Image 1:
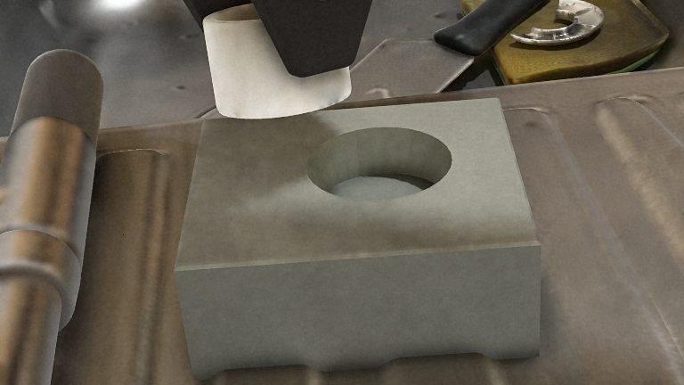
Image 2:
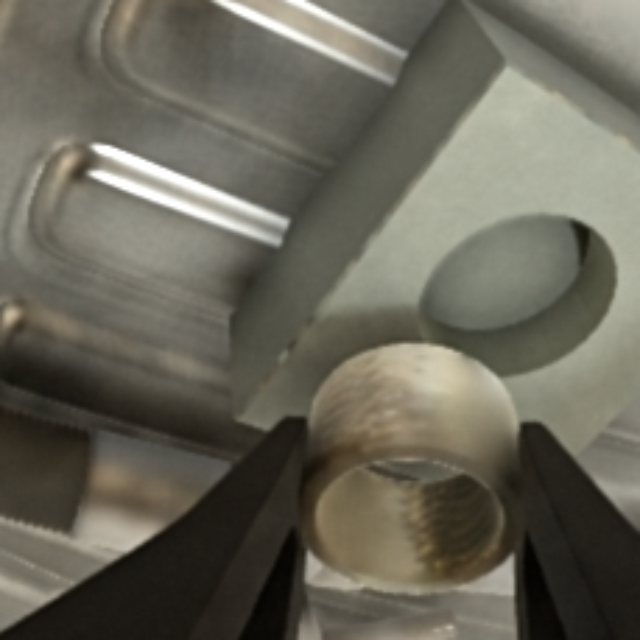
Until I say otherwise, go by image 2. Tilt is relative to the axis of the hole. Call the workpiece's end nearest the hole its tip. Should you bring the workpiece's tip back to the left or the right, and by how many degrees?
The left, 11°
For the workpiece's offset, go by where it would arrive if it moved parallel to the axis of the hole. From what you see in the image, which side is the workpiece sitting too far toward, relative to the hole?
The left
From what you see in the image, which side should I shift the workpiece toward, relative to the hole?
The right
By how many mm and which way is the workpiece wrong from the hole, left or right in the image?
21 mm left
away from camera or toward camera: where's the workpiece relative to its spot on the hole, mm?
away from camera, 5 mm
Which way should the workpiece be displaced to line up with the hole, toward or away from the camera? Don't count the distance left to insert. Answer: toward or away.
toward
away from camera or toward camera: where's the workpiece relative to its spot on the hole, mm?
away from camera, 5 mm
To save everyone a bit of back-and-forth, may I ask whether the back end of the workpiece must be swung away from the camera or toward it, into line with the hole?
Away
